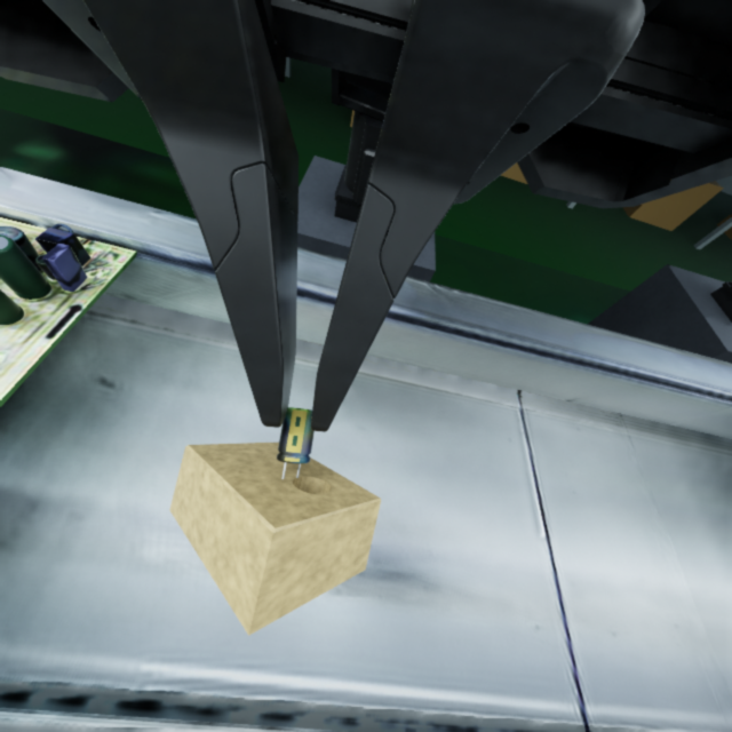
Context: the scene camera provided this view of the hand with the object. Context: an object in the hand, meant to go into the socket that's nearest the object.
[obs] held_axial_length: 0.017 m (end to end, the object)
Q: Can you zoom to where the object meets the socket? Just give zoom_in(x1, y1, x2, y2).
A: zoom_in(200, 400, 370, 570)
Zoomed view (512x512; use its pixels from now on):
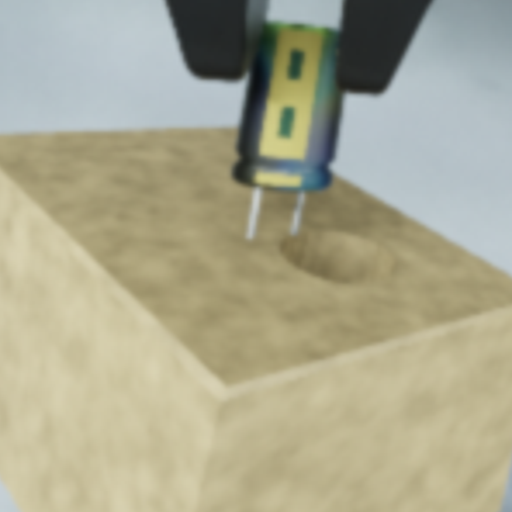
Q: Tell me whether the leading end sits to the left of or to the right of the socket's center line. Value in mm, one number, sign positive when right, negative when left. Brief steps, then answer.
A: Leading end at (272, 237), socket at (339, 255)
Gap along the axis ≈ 0.5 mm
Pushed straight in, it lands at (271, 243)
Its miss has a component of 68.8 px left
Scale that way ≈ 12.16 px/mm
Offset = 68.8 / 12.16 = 5.7 mm
Answer: -5.7
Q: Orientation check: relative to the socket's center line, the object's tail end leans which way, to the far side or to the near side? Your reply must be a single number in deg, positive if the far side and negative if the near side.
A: 12
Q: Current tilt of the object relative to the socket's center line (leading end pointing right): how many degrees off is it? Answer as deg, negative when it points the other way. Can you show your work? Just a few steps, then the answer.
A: Leading end at (272, 237)
10 mm back along its center line: (292, 113)
If it were straight, that would be at (301, 118)
The difference has a component of 10.8 px left
At about 12.07 px/mm, that's 10.8 / 12.07 = 0.9 mm
Its tail end leans asin(0.9 / 10) = 5° that way, so its leading end points right
Answer: 5
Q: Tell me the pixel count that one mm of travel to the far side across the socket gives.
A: 4.9
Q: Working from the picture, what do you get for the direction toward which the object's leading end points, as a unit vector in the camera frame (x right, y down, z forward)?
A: [-0.11, 0.97, -0.22]
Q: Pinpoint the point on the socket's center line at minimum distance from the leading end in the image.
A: (340, 249)
